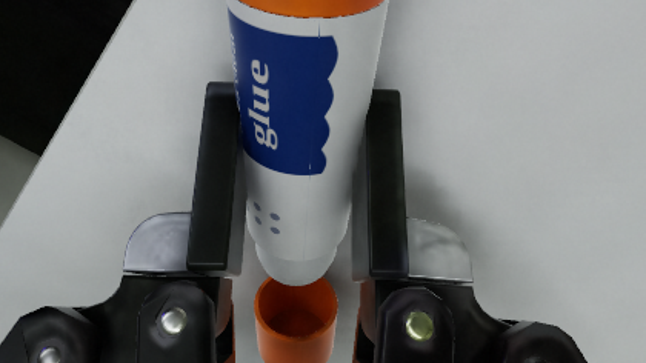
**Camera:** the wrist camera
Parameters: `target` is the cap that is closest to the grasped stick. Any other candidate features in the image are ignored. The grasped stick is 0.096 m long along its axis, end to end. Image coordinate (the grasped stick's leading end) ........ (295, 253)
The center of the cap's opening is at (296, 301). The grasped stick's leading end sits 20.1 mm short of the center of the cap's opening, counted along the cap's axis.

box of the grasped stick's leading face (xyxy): [260, 225, 330, 285]
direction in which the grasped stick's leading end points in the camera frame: [-0.04, 0.72, 0.69]
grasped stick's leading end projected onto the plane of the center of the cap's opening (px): (295, 294)
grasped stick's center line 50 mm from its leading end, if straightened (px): (296, 107)
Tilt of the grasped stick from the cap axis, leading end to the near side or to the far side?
far side
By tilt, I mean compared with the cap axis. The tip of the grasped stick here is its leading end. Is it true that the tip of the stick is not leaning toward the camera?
Yes
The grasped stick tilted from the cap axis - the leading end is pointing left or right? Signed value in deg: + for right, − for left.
-1
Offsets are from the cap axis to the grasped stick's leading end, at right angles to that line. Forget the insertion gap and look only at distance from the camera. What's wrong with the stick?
Too far from the camera.
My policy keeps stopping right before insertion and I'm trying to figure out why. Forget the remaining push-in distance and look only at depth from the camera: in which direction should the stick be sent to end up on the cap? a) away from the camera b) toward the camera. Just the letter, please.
b
